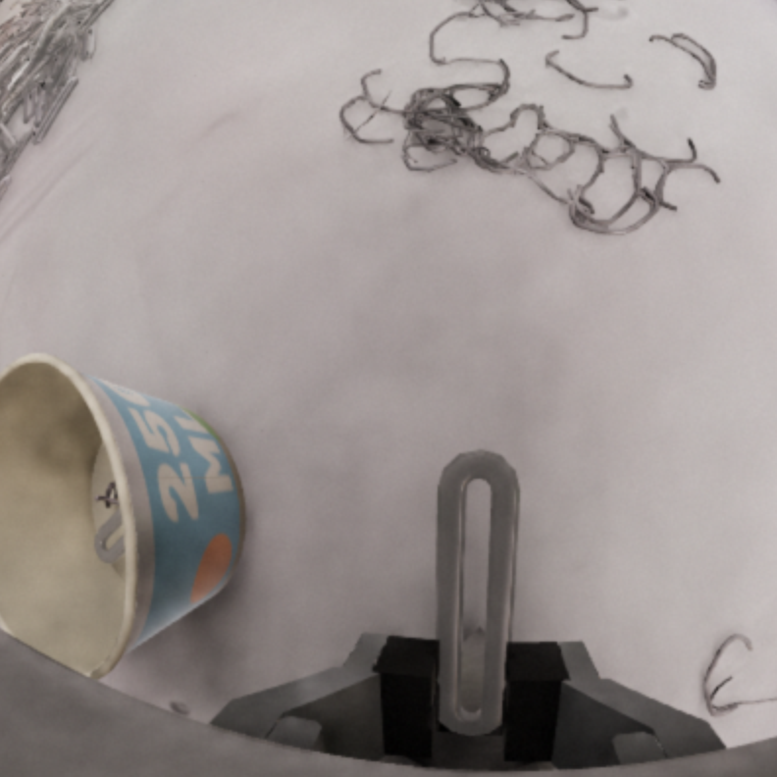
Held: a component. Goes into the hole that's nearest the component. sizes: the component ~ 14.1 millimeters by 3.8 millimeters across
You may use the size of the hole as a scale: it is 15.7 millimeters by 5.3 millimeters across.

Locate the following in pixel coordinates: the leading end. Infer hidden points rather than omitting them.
[470, 732]

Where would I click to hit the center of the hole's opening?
[469, 727]

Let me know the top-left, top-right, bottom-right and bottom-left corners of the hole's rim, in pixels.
[434, 718], [506, 722], [506, 735], [431, 731]

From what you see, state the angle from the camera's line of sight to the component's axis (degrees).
49°

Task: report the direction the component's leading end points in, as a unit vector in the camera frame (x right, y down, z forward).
[-0.04, 1.00, 0.01]

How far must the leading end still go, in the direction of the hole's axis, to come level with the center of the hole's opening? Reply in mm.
0 mm

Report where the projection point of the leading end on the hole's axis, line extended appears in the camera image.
[469, 726]

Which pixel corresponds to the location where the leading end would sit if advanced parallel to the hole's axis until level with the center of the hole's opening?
[470, 734]

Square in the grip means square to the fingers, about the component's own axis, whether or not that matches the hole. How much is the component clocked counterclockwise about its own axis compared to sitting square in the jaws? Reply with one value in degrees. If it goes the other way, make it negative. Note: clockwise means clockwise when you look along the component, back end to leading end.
-1

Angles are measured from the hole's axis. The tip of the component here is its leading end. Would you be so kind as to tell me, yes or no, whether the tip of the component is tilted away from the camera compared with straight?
Yes

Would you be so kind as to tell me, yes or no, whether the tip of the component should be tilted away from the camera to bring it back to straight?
No

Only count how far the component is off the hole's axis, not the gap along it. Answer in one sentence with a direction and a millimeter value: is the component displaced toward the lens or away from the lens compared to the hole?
It is displaced 3 mm toward the lens.

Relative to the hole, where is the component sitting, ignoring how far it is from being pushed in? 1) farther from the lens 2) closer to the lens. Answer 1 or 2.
2
